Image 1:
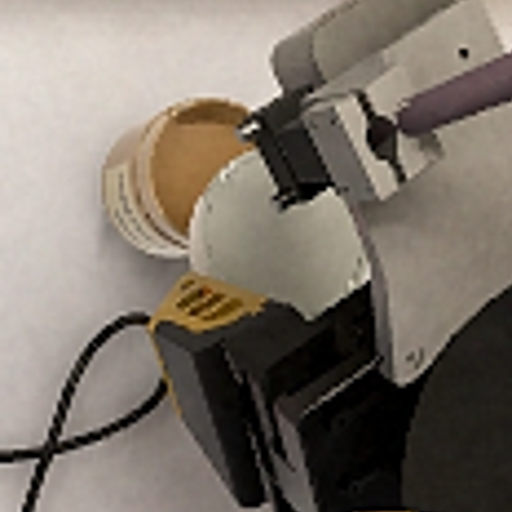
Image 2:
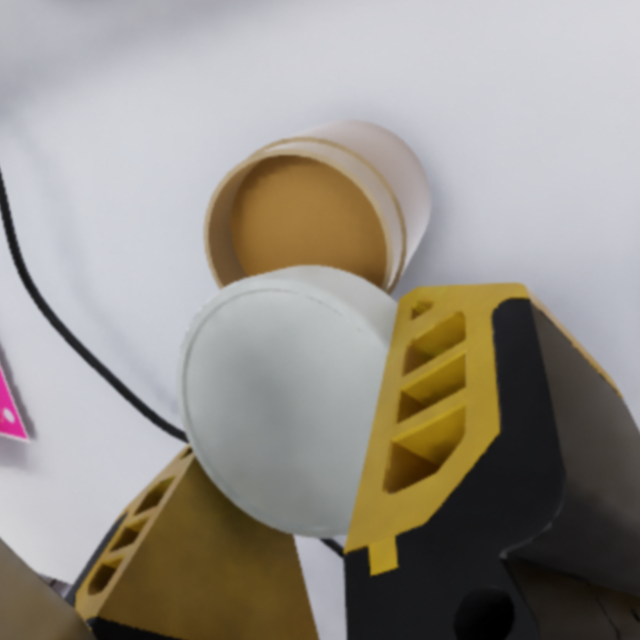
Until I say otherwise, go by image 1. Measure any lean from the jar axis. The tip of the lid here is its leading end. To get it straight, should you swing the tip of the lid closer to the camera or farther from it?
closer

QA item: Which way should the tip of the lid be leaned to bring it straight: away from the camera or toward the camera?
The tip should be leaned 5° toward the camera.

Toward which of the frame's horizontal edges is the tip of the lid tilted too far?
Toward the bottom edge

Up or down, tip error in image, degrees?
Down 14°

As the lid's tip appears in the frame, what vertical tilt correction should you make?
Tip tilted up

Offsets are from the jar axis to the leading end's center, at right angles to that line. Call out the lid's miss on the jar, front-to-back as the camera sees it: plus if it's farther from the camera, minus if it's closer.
+5 mm

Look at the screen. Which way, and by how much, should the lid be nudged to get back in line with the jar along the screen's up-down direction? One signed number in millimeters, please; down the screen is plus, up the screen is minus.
-26 mm
